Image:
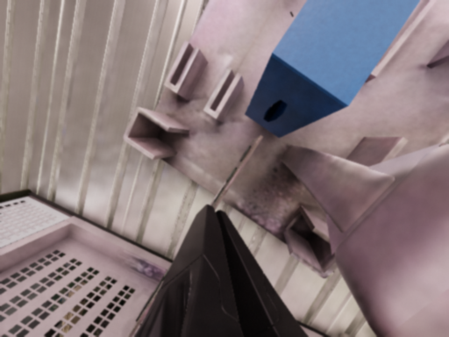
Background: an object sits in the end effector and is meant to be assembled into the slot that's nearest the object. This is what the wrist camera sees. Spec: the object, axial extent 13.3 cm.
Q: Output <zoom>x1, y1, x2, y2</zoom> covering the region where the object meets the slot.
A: <zoom>160, 70, 340, 250</zoom>
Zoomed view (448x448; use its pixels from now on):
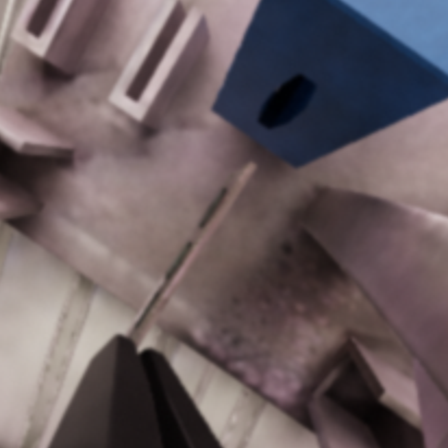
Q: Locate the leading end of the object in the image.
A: [240, 171]
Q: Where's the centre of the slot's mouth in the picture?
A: [282, 106]
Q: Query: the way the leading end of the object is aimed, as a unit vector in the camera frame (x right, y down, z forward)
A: [0.54, -0.84, -0.07]
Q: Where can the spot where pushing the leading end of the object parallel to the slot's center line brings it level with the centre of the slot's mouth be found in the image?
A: [283, 107]
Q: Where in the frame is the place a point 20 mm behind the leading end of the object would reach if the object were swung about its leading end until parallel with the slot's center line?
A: [192, 243]
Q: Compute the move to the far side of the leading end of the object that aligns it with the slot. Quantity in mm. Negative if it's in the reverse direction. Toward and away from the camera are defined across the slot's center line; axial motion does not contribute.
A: 0
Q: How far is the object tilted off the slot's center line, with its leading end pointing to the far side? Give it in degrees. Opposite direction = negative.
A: -3
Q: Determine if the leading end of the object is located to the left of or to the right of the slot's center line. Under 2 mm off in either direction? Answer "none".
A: none
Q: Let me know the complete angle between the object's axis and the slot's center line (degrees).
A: 3
